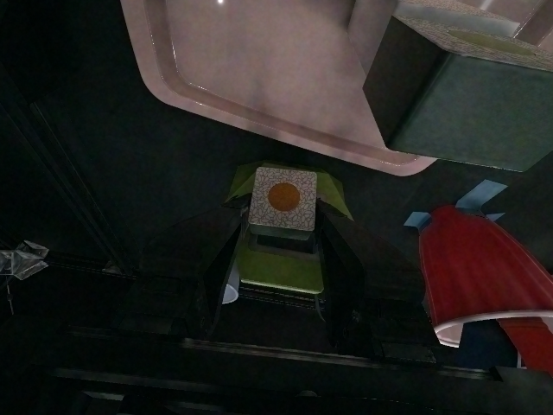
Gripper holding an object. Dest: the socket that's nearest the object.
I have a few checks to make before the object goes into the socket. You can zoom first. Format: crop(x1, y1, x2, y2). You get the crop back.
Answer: crop(200, 150, 350, 300)
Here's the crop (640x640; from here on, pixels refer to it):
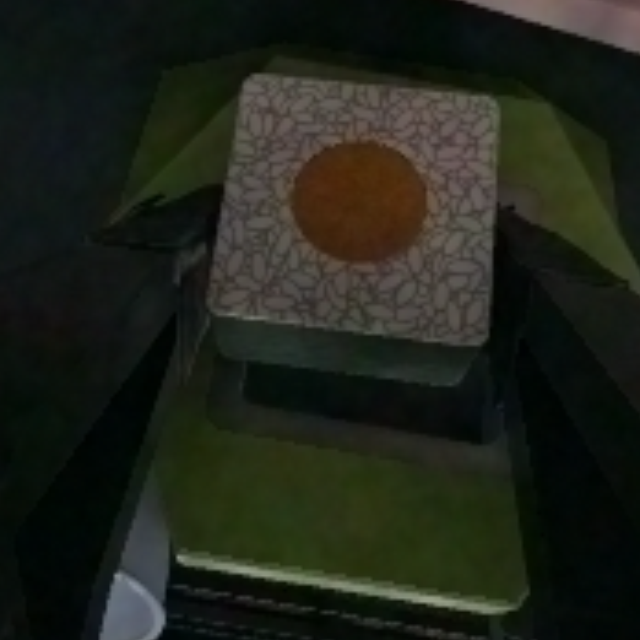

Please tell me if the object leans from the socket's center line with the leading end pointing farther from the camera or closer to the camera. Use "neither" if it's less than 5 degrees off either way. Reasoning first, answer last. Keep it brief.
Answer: If it were straight, the object would be seen about 23° from end-on
It's seen about 22° from end-on
Its back end leans 23 - 22 = 1° closer to the camera, so its leading end points farther from the camera
Answer: neither

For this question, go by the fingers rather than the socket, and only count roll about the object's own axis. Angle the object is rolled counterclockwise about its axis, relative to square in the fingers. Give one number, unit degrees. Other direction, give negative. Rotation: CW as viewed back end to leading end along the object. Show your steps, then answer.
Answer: Across its leading end, its midline runs from [234, 244] to [469, 270]
Square in the fingers, that would run from [233, 245] to [469, 269]
So it's rolled about 1° clockwise
Answer: -1

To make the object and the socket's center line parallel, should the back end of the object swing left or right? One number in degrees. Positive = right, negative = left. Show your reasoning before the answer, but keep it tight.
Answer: Leading end at [351, 257]
20 mm back along its center line: [358, 202]
If it were straight, that would be at [367, 202]
The difference has a component of 8.7 px left
At about 7.34 px/mm, that's 8.7 / 7.34 = 1.2 mm
Its back end leans asin(1.2 / 20) = 3° that way, so its leading end points right
Answer: 3

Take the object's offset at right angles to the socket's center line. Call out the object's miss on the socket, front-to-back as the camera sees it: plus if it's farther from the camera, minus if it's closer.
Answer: +1.6 mm

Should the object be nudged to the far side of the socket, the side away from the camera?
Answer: No

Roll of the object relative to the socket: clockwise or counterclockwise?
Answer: counterclockwise
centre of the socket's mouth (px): [384, 300]
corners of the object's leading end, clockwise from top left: [250, 139], [475, 164], [462, 388], [215, 360]
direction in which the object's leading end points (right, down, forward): [-0.03, 0.38, 0.92]
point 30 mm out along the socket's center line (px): [416, 226]
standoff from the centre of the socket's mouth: 8.4 mm
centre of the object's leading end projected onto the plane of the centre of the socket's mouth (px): [345, 276]
